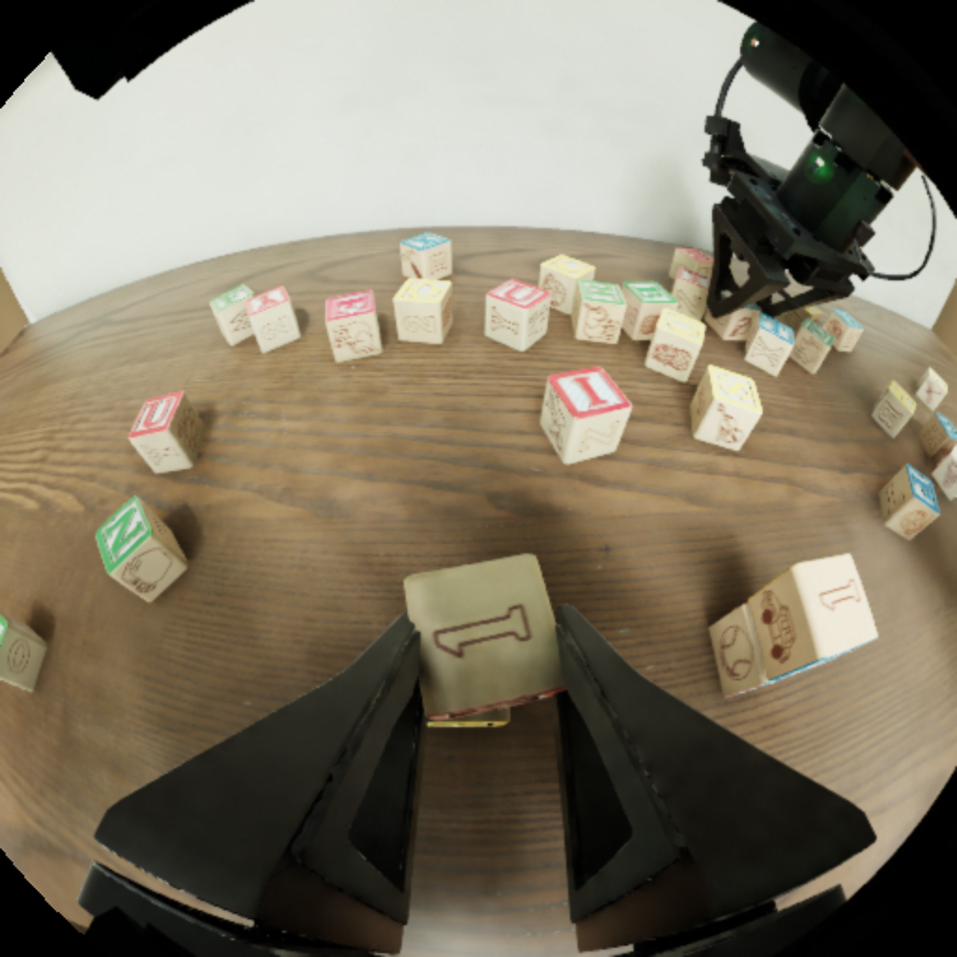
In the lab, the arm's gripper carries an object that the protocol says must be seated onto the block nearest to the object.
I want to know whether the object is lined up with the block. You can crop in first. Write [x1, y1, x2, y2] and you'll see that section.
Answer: [340, 510, 600, 770]
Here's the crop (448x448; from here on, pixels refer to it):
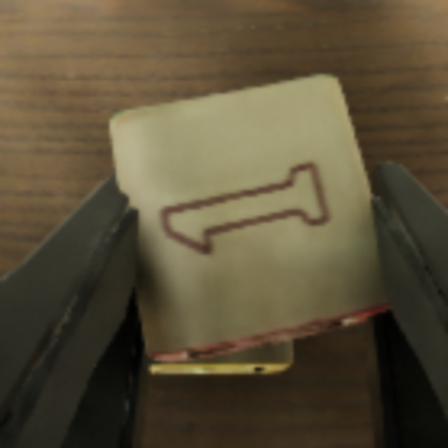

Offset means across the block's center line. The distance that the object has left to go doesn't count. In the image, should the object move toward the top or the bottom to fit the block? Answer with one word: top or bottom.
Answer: bottom

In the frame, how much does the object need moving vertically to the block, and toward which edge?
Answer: 3 mm, toward the bottom edge

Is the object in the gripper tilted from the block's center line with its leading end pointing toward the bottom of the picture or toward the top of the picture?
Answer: Up

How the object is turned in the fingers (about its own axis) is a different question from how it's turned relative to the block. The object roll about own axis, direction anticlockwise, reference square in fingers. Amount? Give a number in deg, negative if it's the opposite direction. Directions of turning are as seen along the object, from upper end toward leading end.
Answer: 12.1

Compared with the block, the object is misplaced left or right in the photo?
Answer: Right

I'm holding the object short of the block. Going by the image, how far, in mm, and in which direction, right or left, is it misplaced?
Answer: 7 mm, right

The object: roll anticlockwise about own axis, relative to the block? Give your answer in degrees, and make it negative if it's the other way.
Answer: 10.0

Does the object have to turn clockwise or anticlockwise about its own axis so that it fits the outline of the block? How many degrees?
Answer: 10.0 degrees clockwise

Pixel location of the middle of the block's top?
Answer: [198, 276]

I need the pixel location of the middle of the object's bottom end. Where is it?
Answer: [244, 252]

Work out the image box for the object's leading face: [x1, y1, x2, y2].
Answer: [136, 145, 358, 363]

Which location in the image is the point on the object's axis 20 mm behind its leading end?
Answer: [248, 225]

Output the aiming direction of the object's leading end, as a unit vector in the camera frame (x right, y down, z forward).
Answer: [-0.02, 0.57, 0.82]

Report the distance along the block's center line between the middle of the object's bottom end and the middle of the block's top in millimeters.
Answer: Can't tell exactly from nearly end-on: about 1 to 14 mm. A look from the side would help.

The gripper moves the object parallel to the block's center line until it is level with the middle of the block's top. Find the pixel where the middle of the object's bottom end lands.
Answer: [243, 262]

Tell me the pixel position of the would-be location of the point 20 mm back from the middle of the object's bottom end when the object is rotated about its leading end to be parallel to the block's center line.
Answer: [247, 220]

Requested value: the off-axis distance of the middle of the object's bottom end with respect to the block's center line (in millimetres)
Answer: 8
